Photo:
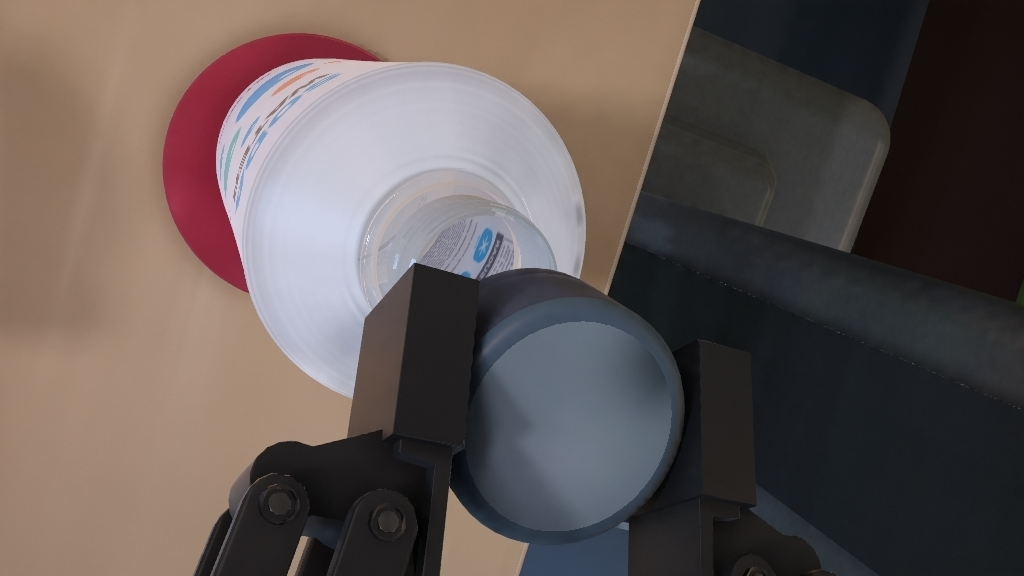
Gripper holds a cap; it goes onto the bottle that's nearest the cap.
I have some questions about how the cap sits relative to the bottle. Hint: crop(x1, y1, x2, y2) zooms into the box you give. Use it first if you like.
crop(200, 126, 650, 576)
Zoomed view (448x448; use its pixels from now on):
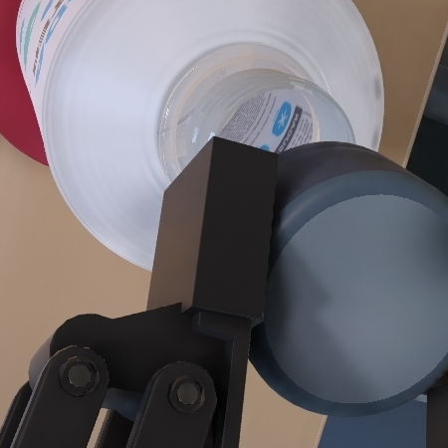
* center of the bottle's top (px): [283, 159]
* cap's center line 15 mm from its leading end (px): [361, 293]
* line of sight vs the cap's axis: 25.7 deg
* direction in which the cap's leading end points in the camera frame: [-0.30, -0.21, 0.93]
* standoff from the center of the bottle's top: 25 mm
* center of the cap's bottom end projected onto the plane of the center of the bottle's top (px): [269, 204]
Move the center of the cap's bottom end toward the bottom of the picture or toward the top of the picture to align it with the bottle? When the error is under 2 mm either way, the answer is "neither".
up
